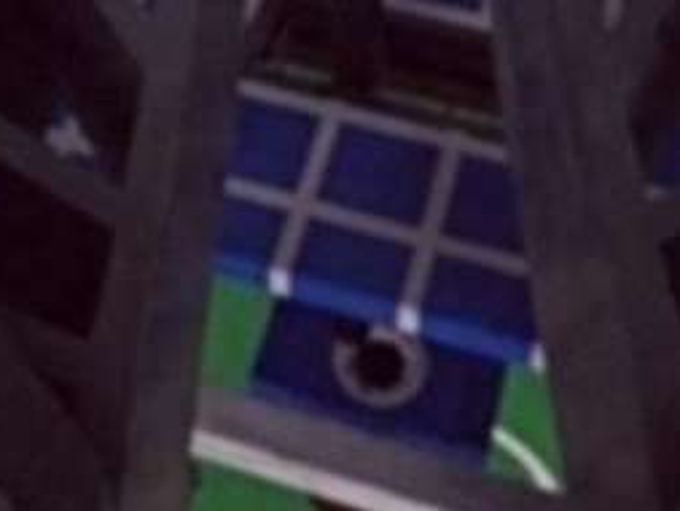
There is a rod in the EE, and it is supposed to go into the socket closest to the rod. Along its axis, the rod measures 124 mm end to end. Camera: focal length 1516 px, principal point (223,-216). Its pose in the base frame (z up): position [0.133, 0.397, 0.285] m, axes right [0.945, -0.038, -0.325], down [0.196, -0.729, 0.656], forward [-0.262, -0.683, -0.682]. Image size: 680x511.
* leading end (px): (351,337)
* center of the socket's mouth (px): (380,360)
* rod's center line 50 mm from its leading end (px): (356,90)
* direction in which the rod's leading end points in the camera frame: [0.05, 0.75, 0.66]
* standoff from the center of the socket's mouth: 9.3 mm
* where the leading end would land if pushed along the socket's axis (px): (350,372)
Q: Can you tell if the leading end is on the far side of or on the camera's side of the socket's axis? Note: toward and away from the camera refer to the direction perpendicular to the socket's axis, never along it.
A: camera's side
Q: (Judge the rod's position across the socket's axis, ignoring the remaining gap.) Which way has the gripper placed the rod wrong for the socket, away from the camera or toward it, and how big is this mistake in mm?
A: Toward the camera, 2.0 mm.
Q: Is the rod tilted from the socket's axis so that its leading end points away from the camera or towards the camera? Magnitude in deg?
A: towards, 1 deg
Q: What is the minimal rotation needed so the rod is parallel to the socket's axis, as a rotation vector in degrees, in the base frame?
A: [1, 0, -1]
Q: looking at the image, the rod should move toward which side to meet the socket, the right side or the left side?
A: the right side
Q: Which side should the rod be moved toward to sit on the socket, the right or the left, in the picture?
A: right
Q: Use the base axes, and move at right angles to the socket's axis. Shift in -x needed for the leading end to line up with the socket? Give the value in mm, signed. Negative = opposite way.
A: -3.3
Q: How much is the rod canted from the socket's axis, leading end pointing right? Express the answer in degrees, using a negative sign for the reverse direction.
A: 1
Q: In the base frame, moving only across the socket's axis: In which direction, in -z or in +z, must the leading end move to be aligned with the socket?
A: -z
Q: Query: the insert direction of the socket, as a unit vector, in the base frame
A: [0.00, -1.00, 0.01]
